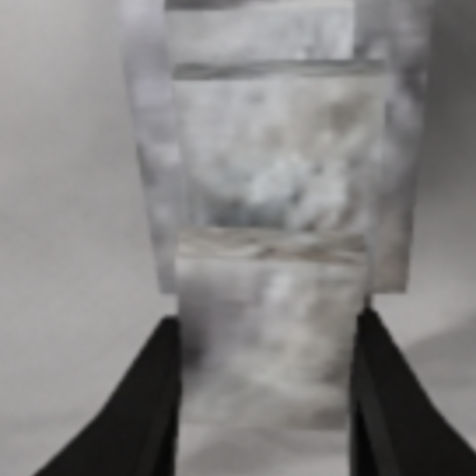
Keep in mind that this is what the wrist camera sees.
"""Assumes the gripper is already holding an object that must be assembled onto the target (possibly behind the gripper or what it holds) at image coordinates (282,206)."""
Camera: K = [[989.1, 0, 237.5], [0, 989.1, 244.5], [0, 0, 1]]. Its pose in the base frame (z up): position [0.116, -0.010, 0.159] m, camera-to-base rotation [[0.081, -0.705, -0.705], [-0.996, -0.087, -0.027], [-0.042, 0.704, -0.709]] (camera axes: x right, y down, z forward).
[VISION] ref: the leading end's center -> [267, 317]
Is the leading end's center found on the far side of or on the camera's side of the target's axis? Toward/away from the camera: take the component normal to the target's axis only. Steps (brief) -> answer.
Leading end at [267, 317], target at [282, 206]
Gap along the axis ≈ 9.5 mm
Pushed straight on, it lands at [268, 277]
Its miss has a component of 71.2 px away from the camera
Scale that way ≈ 4.06 px/mm
Offset = 71.2 / 4.06 = 17.5 mm
Final answer: Far side
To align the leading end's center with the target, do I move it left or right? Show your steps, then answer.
Leading end at [267, 317], target at [282, 206]
Gap along the axis ≈ 9.5 mm
Pushed straight on, it lands at [268, 277]
Its miss has a component of 12.2 px left
Scale that way ≈ 5.71 px/mm
Offset = 12.2 / 5.71 = 2.1 mm
Final answer: Right
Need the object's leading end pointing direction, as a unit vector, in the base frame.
[-0.13, -0.01, -0.99]
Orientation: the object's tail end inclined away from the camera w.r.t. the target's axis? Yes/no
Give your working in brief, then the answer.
Leading end at [267, 317]
10 mm back along its center line: [266, 357]
If it were straight, that would be at [266, 362]
The difference has a component of 4.8 px towards the camera
At about 3.76 px/mm, that's 4.8 / 3.76 = 1.3 mm
Its tail end leans asin(1.3 / 10) = 7° that way, so its leading end points away from the camera
Final answer: No
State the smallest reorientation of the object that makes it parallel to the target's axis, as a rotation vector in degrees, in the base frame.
[1, -7, 0]
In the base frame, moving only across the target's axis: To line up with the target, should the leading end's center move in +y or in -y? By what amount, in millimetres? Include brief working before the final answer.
Move right ≈ 2.1 mm, along [0.09, -1.00, 0.00]
Move away from the camera ≈ -17.5 mm, along [-1.00, -0.09, 0.00]
y: 2.1 × -1.0 + -17.5 × -0.09 = -0.5 mm
Final answer: 0.5 mm -y
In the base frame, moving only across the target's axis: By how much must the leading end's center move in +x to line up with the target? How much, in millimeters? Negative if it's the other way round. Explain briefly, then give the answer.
Move right ≈ 2.1 mm, along [0.09, -1.00, 0.00]
Move away from the camera ≈ -17.5 mm, along [-1.00, -0.09, 0.00]
x: 2.1 × 0.09 + -17.5 × -1.0 = 17.7 mm
Final answer: 17.7
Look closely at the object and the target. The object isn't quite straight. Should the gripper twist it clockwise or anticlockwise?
anticlockwise
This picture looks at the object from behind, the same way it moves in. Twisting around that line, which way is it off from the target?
Clockwise.
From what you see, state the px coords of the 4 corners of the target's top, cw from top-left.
[170, 79], [387, 75], [373, 309], [199, 310]
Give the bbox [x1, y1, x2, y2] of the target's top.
[170, 75, 387, 310]
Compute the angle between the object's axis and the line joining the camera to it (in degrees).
42
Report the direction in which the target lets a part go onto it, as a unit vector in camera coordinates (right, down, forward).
[0.04, -0.70, 0.71]
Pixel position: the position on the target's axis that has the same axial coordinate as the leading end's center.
[281, 246]
